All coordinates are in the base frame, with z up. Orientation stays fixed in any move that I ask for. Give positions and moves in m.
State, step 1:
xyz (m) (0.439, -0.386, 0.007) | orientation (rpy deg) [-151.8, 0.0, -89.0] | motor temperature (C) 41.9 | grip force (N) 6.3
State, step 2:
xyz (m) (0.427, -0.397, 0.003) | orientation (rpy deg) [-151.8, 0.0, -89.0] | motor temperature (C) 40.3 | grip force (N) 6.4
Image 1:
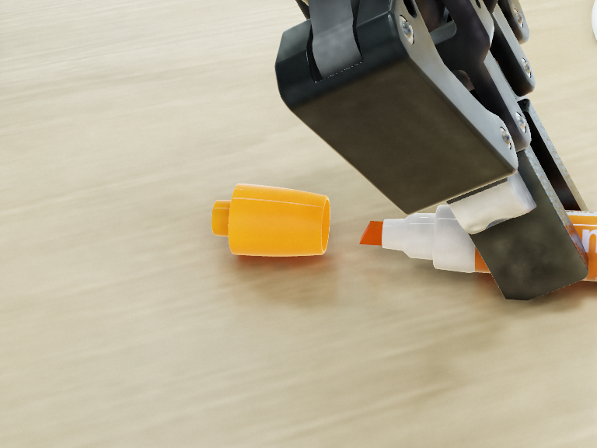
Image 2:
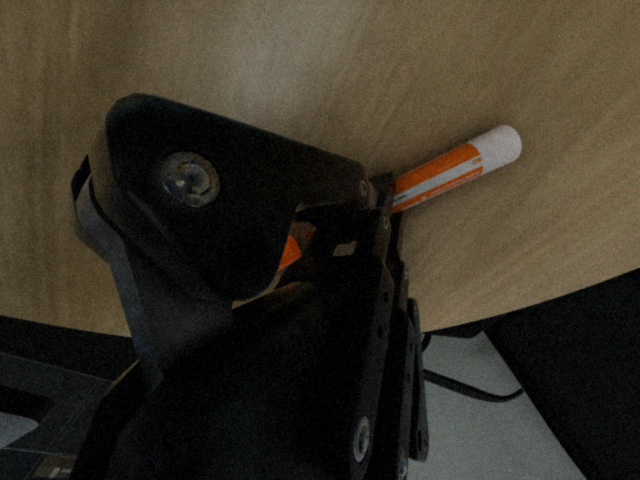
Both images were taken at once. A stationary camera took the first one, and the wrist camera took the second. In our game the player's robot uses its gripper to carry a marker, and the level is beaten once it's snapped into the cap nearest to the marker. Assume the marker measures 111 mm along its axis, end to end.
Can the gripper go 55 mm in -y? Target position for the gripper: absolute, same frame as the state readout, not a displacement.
(0.427, -0.452, 0.003)
